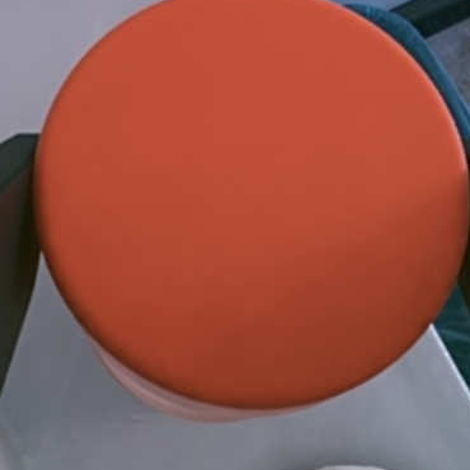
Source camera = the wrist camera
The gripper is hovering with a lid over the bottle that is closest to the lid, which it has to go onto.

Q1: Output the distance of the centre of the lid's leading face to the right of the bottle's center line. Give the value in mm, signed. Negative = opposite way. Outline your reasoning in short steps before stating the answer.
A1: Leading end at (243, 206), bottle at (217, 277)
Gap along the axis ≈ 31.5 mm
Pushed straight on, it lands at (218, 223)
Its miss has a component of 1.5 px to the right
Scale that way ≈ 5.44 px/mm
Offset = 1.5 / 5.44 = 0.3 mm
Final answer: 0.3

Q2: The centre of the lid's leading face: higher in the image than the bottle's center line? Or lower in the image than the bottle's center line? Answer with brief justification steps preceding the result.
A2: Leading end at (243, 206), bottle at (217, 277)
Gap along the axis ≈ 31.5 mm
Pushed straight on, it lands at (218, 223)
Its miss has a component of 53.7 px toward the top of the picture
Scale that way ≈ 5.63 px/mm
Offset = 53.7 / 5.63 = 9.5 mm
Final answer: higher

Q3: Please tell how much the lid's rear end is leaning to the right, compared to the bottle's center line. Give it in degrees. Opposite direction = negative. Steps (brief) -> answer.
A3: Leading end at (243, 206)
10 mm back along its center line: (248, 186)
If it were straight, that would be at (254, 199)
The difference has a component of 4.9 px to the left
At about 7.4 px/mm, that's 4.9 / 7.4 = 0.7 mm
Its rear end leans asin(0.7 / 10) = 4° that way, so its leading end points to the right
Final answer: -4

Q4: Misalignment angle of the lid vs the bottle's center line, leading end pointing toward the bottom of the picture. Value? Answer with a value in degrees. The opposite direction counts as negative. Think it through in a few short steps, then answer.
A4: Leading end at (243, 206)
10 mm back along its center line: (248, 186)
If it were straight, that would be at (254, 199)
The difference has a component of 13.1 px toward the top of the picture
At about 7.53 px/mm, that's 13.1 / 7.53 = 1.7 mm
Its rear end leans asin(1.7 / 10) = 10° that way, so its leading end points toward the bottom of the picture
Final answer: 10

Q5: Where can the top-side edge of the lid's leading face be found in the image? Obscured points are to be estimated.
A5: (239, 37)

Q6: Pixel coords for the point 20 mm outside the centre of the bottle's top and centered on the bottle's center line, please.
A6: (231, 275)

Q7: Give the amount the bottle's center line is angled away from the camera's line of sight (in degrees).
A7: 6
